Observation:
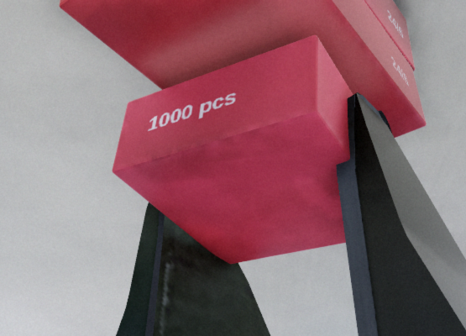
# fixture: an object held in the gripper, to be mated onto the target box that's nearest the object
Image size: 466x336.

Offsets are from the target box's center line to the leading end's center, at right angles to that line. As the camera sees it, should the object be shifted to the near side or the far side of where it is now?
the near side
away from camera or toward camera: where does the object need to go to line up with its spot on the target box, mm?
toward camera, 9 mm
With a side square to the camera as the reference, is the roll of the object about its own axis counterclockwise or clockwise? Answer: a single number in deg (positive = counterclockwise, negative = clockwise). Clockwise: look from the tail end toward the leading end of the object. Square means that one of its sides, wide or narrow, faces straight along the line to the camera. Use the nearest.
30
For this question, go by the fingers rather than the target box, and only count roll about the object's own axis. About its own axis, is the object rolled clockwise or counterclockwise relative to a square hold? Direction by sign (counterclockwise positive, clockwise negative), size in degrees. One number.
-7
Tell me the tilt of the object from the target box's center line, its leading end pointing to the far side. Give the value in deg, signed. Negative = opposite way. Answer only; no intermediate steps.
1
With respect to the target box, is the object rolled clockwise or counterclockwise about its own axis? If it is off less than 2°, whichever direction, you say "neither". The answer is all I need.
Clockwise
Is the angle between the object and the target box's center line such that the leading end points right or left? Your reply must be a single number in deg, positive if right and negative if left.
5
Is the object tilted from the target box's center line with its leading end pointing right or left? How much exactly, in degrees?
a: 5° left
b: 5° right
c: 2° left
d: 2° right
b
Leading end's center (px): (266, 133)
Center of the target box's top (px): (263, 73)
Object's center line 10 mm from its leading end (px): (263, 174)
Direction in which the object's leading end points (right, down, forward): [0.09, -0.82, 0.56]
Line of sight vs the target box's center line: 47°
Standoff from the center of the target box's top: 8 mm
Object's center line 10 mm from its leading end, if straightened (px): (267, 175)
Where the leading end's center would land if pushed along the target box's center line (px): (265, 102)
